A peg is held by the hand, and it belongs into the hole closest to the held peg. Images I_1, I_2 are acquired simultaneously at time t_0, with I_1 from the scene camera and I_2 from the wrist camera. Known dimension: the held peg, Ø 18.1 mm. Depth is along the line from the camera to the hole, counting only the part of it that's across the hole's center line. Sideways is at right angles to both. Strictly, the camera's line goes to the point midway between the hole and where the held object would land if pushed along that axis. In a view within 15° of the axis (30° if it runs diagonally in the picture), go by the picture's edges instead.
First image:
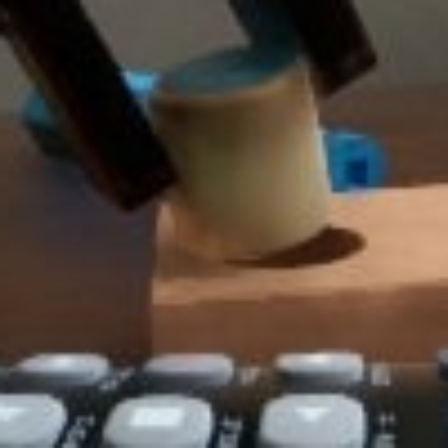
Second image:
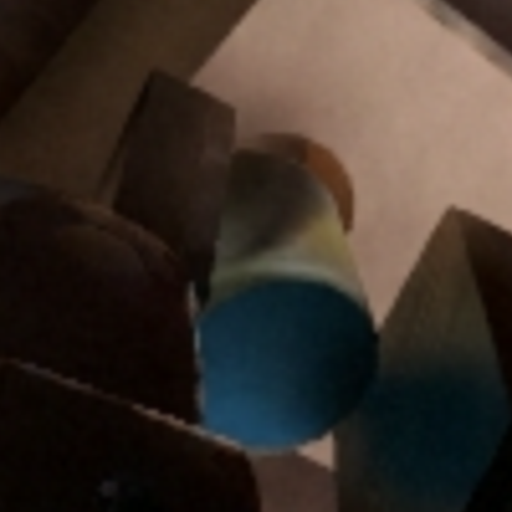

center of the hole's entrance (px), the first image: (284, 245)
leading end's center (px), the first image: (256, 226)
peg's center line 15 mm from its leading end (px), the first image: (230, 103)
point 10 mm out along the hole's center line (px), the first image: (280, 160)
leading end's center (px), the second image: (234, 235)
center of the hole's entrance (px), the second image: (255, 227)
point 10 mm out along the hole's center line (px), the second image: (297, 289)
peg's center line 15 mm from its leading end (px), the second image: (260, 342)
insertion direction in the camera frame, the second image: [-0.36, -0.47, 0.81]
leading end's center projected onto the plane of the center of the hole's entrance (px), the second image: (224, 219)
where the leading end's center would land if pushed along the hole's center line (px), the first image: (257, 248)
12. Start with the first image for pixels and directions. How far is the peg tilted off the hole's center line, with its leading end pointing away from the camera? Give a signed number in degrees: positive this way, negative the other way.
9.0
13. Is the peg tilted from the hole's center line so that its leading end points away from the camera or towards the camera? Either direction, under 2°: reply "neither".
away
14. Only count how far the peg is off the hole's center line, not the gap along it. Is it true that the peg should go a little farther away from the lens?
Yes
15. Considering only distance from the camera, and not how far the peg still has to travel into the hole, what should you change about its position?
Move it farther from the camera
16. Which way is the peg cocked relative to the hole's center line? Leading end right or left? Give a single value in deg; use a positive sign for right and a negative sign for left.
8.1
